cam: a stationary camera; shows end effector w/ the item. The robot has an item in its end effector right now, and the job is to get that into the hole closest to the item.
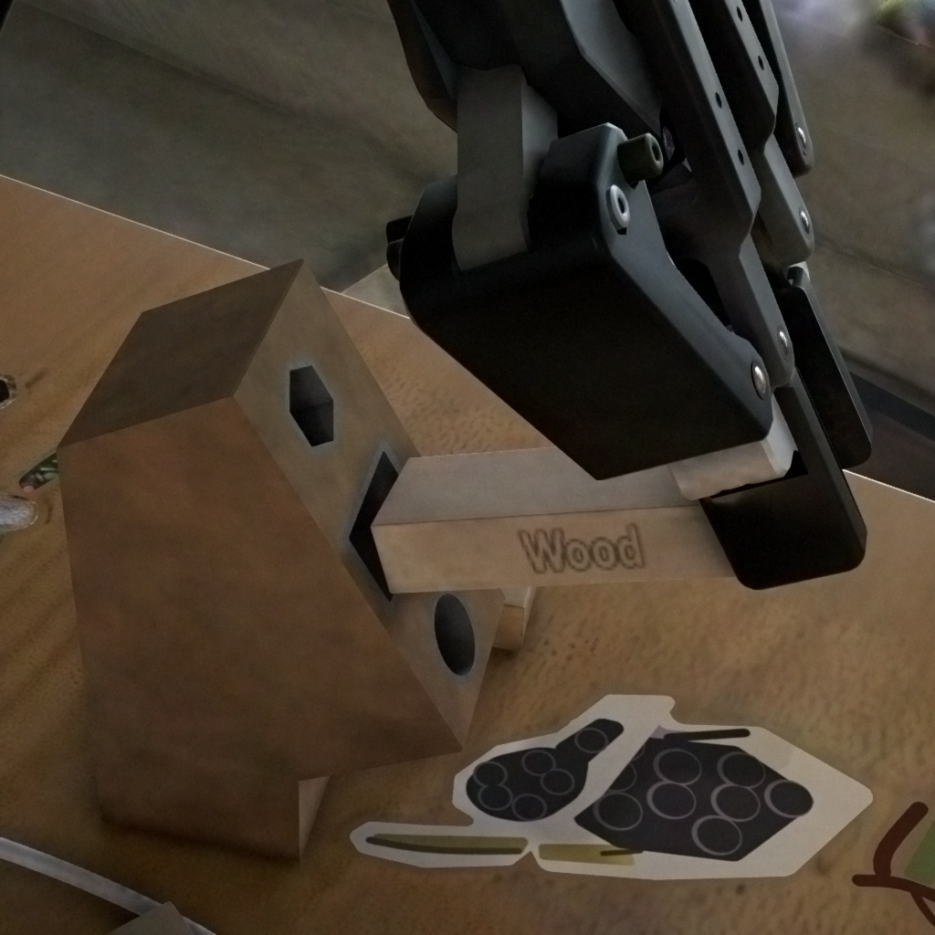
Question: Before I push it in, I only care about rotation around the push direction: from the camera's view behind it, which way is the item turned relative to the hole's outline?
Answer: Clockwise
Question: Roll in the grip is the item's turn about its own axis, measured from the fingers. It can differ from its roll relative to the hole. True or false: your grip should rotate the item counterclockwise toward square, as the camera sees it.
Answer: True
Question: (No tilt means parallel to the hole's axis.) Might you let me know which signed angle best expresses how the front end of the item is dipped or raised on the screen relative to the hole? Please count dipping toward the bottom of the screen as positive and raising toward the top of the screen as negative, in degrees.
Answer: -10°
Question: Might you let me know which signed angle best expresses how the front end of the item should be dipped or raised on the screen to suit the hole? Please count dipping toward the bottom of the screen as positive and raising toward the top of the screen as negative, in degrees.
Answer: +10°
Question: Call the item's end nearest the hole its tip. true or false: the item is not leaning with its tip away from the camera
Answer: true
